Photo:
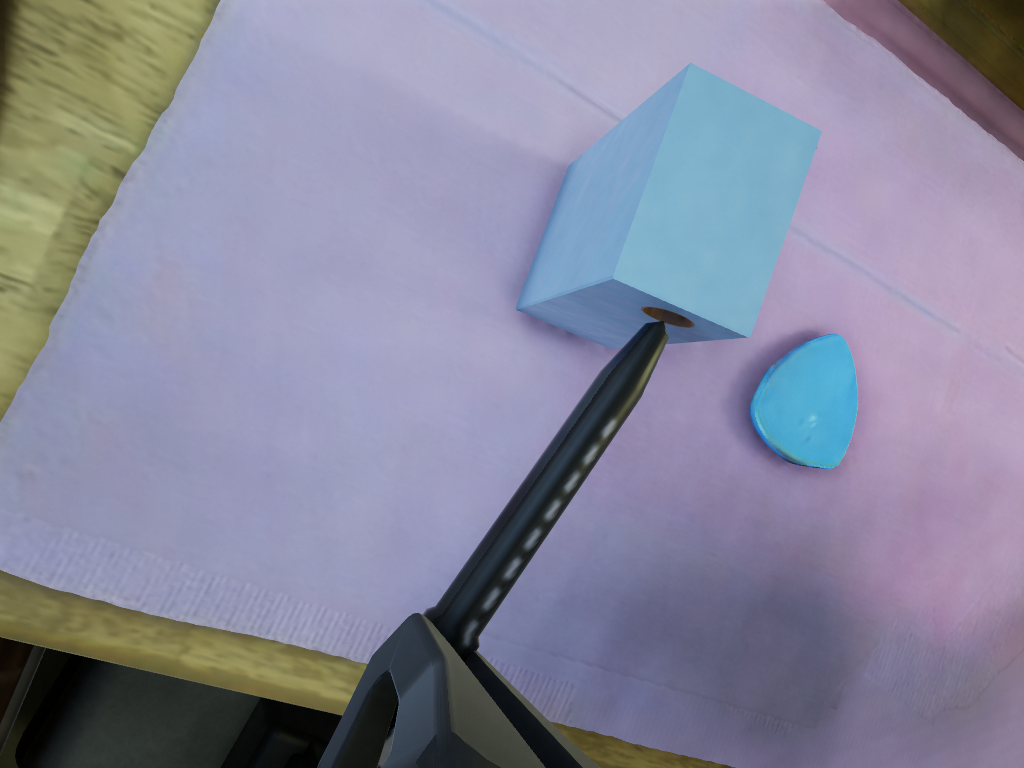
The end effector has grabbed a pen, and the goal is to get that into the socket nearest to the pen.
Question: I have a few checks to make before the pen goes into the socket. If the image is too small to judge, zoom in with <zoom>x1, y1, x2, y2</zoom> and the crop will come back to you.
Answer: <zoom>490, 250, 770, 530</zoom>
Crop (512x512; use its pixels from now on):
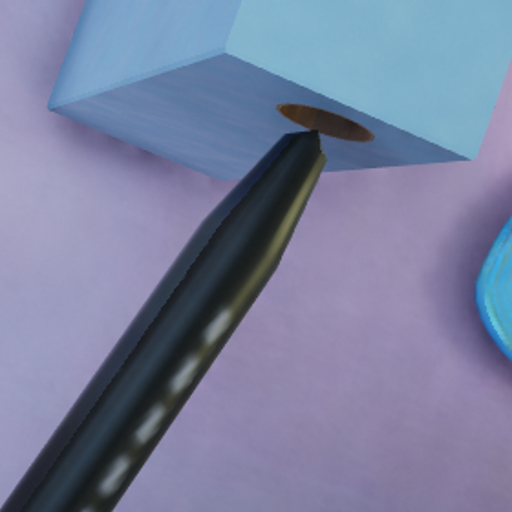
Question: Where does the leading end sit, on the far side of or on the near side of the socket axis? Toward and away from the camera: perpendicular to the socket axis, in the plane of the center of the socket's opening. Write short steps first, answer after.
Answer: Leading end at (318, 129), socket at (324, 122)
Gap along the axis ≈ 2.3 mm
Pushed straight in, it lands at (324, 111)
Its miss has a component of 10.9 px to the near side
Scale that way ≈ 1.84 px/mm
Offset = 10.9 / 1.84 = 5.9 mm
So: near side
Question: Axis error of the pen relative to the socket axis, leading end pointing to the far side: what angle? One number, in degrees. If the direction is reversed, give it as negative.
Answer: +6
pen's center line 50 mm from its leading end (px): (75, 482)
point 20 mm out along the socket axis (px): (269, 277)
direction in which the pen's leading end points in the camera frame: [0.57, -0.81, 0.13]
